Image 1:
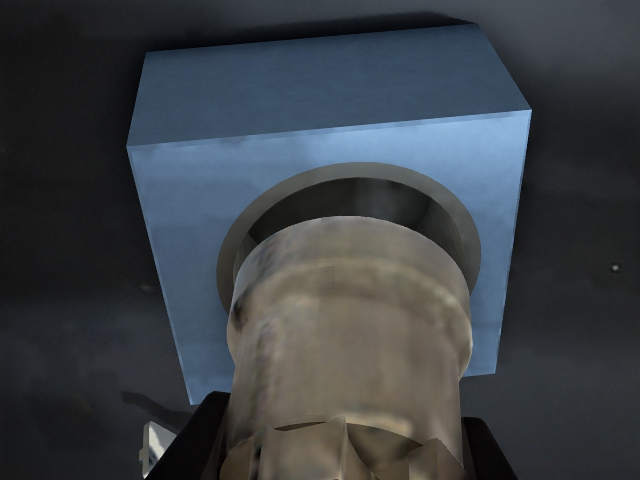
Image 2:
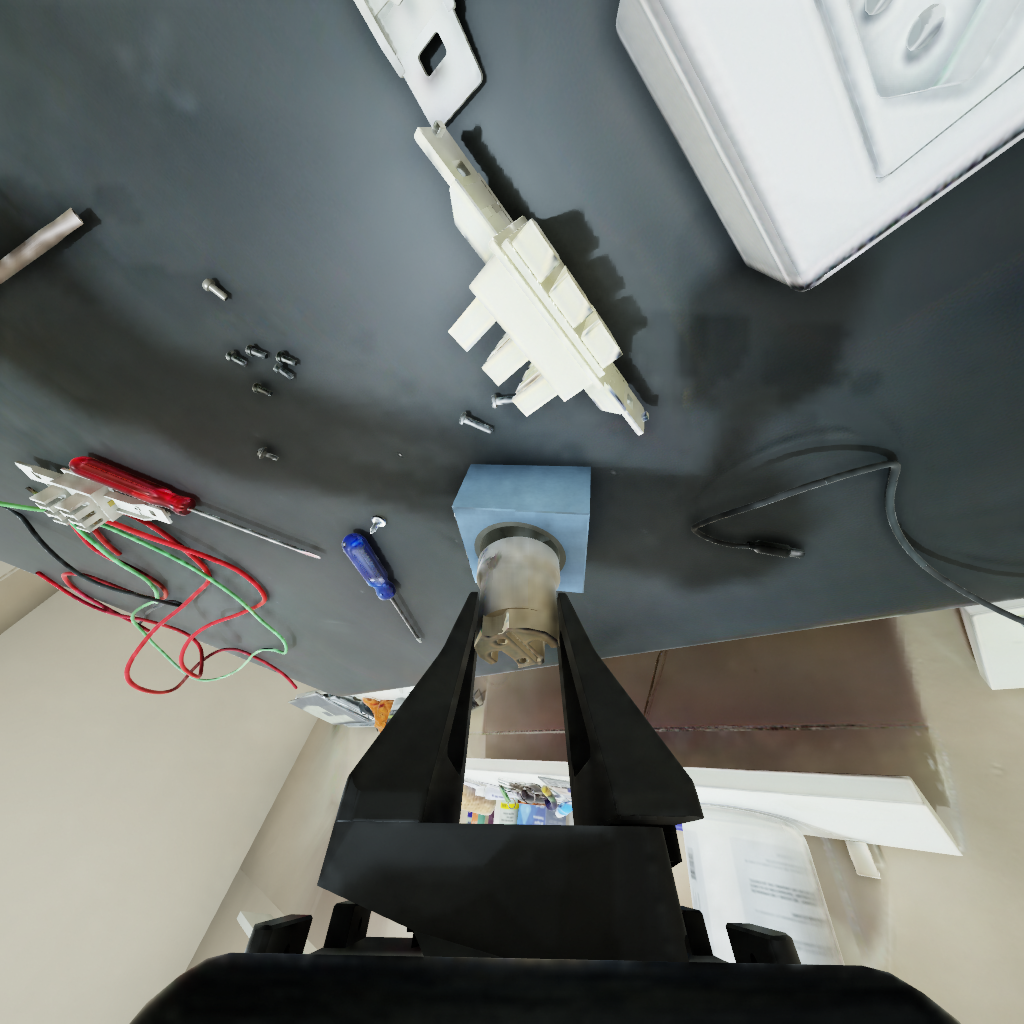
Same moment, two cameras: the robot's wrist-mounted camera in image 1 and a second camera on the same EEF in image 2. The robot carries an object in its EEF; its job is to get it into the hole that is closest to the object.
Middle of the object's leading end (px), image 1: (351, 302)
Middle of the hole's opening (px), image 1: (350, 275)
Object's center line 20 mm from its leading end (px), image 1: (344, 396)
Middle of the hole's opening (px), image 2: (519, 554)
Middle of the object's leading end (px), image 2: (518, 564)
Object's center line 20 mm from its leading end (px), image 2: (518, 598)
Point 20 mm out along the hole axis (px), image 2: (512, 587)
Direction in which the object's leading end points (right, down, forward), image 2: [0.02, -0.65, 0.76]
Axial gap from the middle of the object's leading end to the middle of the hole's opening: 6.6 mm
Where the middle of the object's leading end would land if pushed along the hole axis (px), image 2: (520, 554)
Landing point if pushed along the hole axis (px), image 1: (346, 277)
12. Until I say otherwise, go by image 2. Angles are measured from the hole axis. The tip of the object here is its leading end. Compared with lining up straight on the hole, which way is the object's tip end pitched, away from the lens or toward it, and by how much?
Away from the lens, 5°
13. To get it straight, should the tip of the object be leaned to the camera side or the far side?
Lean it 5° to the camera side.
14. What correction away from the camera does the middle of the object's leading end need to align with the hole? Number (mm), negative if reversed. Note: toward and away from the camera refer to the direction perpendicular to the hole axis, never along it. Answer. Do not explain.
0.4
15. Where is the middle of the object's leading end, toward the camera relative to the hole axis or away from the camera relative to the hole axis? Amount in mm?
0.4 mm toward
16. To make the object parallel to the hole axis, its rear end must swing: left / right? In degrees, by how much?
9 degrees left
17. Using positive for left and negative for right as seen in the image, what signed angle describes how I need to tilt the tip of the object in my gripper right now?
-9°
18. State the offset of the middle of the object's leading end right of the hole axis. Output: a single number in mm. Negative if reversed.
0.6
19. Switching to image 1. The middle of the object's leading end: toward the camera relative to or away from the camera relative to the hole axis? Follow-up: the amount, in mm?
0.2 mm away
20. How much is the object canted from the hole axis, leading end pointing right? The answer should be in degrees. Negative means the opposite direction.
10
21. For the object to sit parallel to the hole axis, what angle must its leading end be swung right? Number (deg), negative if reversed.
-10
